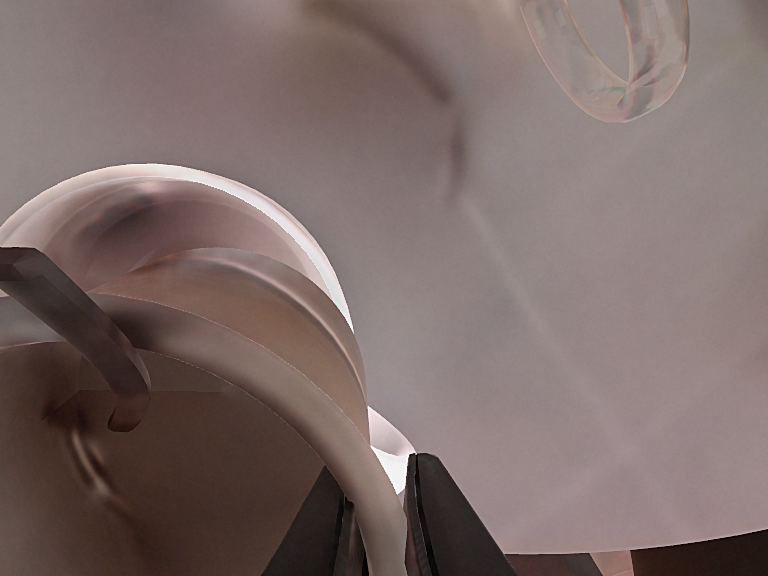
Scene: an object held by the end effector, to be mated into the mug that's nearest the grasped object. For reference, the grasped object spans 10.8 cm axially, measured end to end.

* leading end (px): [222, 389]
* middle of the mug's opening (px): [158, 364]
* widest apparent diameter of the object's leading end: 290 px
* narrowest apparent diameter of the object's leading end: 269 px
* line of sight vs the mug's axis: 23°
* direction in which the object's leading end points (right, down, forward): [-0.03, -0.20, 0.98]
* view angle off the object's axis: 23°
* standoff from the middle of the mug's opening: 8 mm
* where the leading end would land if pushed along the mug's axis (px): [228, 378]
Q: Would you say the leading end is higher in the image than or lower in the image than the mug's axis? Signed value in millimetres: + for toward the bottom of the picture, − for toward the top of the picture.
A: +4
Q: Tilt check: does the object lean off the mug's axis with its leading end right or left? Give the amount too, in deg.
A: right, 1°
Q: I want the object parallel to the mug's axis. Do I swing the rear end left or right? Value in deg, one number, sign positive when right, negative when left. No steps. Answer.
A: +1
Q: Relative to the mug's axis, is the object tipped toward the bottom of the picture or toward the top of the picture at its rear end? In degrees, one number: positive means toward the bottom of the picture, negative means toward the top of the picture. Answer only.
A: +1
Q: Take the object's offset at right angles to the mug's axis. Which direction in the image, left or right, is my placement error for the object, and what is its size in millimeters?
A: Right, 18 mm
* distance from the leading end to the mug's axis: 18 mm
